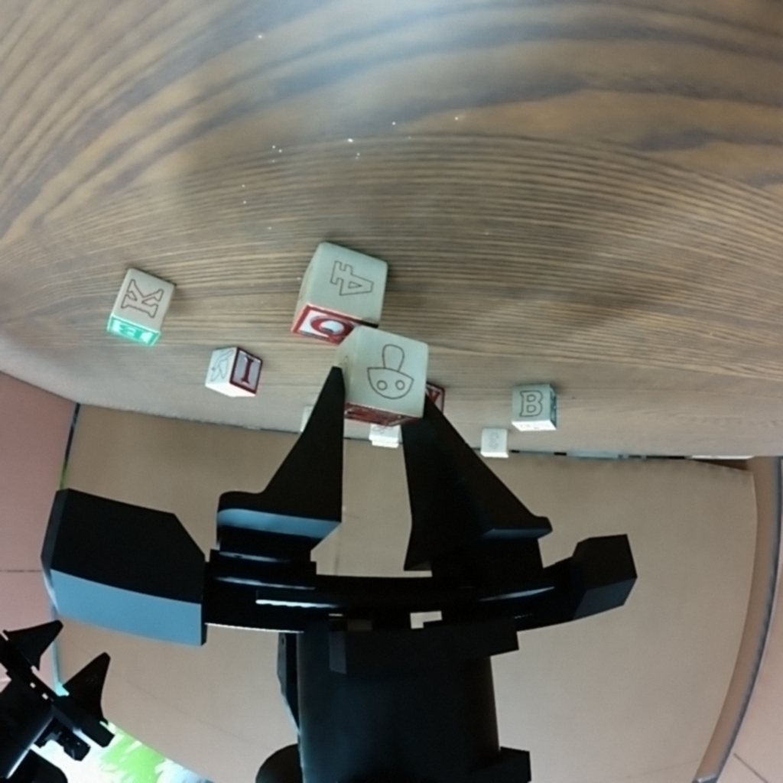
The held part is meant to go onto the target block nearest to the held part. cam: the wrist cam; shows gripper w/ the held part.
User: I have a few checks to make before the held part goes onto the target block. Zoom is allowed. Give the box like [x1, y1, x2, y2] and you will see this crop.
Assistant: [260, 250, 590, 580]
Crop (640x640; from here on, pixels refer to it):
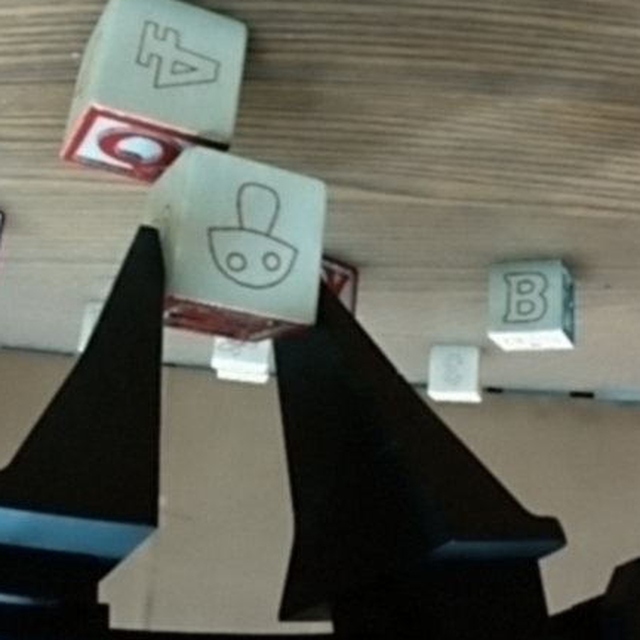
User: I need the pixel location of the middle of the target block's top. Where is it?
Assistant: [140, 153]
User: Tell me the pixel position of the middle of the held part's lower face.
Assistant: [234, 184]
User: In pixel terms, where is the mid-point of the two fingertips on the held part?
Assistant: [229, 253]
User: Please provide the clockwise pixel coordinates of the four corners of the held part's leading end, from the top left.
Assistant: [191, 141], [330, 181], [268, 219], [147, 189]
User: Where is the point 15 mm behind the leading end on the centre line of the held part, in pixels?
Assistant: [225, 252]
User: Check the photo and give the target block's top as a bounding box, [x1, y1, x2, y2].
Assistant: [57, 104, 234, 192]
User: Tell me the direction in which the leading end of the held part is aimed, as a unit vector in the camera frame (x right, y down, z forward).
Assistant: [0.11, -0.96, 0.26]
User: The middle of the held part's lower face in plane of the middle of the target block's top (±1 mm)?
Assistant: no
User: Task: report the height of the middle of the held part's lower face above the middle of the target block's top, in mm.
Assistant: 3.1
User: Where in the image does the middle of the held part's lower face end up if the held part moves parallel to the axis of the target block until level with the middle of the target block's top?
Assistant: [236, 171]
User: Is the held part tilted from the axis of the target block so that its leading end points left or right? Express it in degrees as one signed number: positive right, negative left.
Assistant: 0
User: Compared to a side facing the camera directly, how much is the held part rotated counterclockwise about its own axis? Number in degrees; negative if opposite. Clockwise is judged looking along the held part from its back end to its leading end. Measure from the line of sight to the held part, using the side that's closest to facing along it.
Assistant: -20
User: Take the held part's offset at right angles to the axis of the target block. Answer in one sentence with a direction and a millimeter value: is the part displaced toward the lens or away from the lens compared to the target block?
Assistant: It is displaced 1.8 mm away from the lens.
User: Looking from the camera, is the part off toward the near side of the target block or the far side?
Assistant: Far side
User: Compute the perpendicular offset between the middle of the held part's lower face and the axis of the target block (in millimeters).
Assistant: 20.6
